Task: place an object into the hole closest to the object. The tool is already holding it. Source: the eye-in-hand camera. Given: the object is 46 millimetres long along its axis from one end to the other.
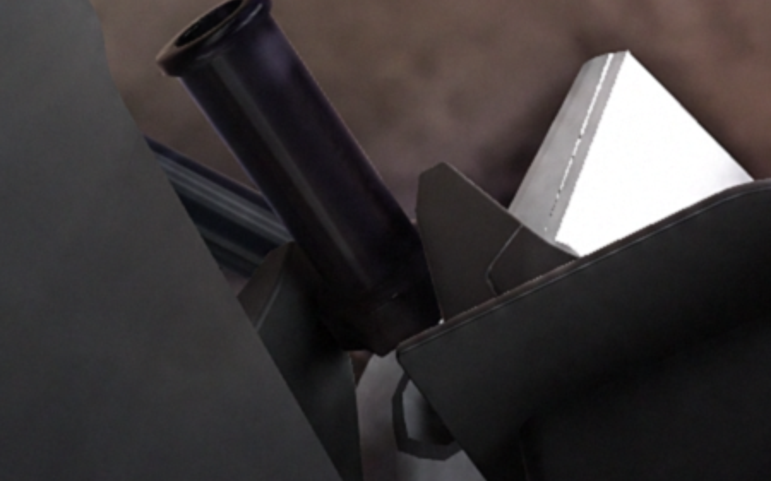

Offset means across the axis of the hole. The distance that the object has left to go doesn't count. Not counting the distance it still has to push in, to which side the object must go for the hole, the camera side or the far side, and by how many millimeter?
To the camera side, 4 mm.

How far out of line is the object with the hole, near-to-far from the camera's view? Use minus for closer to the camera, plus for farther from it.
+4 mm

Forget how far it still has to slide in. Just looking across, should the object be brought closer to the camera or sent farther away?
closer

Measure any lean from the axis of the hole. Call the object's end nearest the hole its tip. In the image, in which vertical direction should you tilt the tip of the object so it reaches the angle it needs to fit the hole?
Up

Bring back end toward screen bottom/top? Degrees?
Toward screen bottom, 14°

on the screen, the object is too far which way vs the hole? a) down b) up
b

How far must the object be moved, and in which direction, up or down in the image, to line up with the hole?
2 mm down

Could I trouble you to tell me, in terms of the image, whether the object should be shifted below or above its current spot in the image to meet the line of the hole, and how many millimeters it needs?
Below, 2 mm
